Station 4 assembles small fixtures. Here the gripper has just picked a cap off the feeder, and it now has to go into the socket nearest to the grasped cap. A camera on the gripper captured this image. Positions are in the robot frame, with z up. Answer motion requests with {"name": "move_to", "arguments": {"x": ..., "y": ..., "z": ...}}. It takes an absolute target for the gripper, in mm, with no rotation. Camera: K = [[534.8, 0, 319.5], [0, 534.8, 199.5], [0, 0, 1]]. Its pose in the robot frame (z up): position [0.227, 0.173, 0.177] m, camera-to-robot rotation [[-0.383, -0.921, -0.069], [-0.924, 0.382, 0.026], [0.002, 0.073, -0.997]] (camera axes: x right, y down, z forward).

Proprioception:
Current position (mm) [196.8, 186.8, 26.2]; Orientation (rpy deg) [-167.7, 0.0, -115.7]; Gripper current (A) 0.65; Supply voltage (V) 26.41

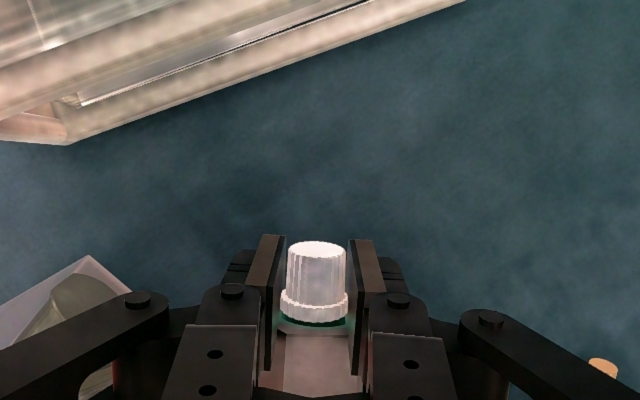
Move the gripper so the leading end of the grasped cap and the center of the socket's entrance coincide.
{"name": "move_to", "arguments": {"x": 193.3, "y": 187.8, "z": 20.8}}

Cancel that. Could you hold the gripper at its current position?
{"name": "move_to", "arguments": {"x": 196.8, "y": 186.8, "z": 26.2}}
